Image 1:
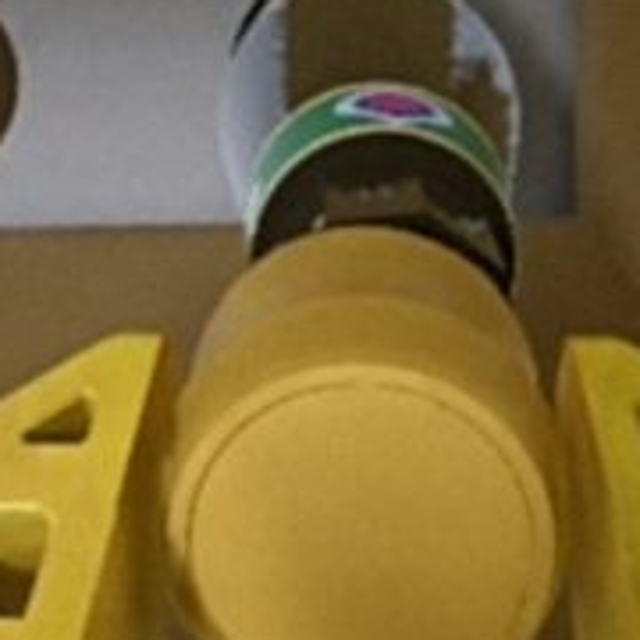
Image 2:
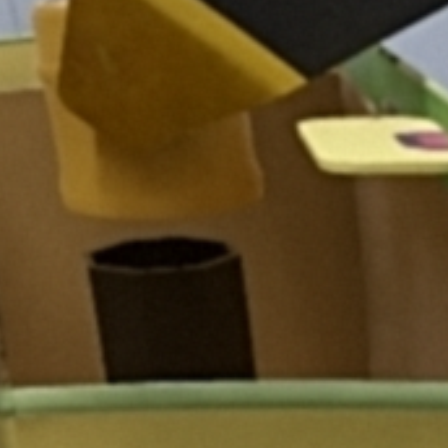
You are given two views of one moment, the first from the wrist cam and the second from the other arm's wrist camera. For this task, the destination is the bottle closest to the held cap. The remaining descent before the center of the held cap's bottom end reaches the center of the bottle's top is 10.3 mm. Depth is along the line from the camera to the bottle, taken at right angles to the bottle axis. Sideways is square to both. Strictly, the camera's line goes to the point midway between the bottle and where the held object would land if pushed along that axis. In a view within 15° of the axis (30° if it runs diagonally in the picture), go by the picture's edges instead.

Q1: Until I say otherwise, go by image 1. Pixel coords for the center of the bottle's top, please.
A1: (390, 335)
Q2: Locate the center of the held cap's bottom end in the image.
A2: (363, 389)
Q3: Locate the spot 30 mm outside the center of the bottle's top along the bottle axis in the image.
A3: (400, 443)
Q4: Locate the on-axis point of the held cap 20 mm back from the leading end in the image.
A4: (361, 473)
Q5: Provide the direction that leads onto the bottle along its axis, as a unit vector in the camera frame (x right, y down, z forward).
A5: [0.01, -0.18, 0.98]
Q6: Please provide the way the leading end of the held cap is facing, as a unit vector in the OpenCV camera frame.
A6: [0.03, -0.19, 0.98]
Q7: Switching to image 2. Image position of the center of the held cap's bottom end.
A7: (163, 196)
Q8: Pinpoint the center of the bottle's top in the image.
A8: (159, 252)
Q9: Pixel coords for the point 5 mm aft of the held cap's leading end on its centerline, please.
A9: (158, 166)
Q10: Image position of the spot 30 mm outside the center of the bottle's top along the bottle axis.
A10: (127, 78)
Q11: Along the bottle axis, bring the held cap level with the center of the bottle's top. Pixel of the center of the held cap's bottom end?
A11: (173, 256)
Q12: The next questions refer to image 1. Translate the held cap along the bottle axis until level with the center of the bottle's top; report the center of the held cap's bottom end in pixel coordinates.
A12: (362, 356)
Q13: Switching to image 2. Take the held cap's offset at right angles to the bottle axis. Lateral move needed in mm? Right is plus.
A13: -2.2 mm
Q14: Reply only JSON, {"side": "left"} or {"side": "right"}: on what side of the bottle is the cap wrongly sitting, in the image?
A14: {"side": "right"}
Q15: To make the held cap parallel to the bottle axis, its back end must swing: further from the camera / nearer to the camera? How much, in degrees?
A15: 1 degree further
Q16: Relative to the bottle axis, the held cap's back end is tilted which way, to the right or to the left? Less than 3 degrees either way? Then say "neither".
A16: neither
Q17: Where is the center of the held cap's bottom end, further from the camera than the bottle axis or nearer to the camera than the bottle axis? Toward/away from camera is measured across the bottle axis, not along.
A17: Nearer
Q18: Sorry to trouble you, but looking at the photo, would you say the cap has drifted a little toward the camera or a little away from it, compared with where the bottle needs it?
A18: toward
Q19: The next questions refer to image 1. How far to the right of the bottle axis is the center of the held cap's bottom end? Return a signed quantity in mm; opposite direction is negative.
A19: -3.1
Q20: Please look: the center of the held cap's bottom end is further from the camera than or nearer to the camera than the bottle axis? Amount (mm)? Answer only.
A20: 2.1 mm further
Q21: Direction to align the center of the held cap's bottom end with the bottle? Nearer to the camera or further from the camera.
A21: Nearer
